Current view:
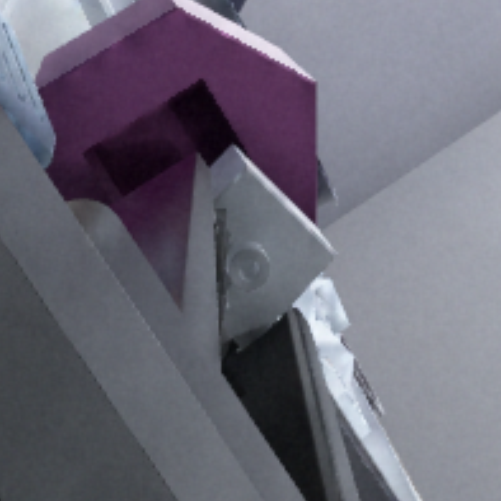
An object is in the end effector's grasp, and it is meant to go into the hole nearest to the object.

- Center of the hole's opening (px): (177, 172)
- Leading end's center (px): (231, 230)
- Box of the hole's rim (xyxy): [81, 78, 269, 266]
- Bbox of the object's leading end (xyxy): [143, 143, 314, 317]
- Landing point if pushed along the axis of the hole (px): (228, 223)

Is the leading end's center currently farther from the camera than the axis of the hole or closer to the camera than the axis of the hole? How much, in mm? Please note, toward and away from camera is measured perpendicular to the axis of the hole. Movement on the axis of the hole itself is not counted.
9.9 mm farther

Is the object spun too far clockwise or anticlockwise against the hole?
anticlockwise

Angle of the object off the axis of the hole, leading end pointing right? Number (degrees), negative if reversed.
-1.9

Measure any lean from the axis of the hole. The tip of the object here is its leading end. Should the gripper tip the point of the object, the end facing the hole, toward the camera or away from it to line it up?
Toward the camera

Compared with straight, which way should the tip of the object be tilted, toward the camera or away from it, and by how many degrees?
Toward the camera, 2.4°

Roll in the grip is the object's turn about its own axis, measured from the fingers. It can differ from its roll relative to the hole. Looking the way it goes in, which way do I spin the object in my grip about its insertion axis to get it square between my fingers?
Clockwise
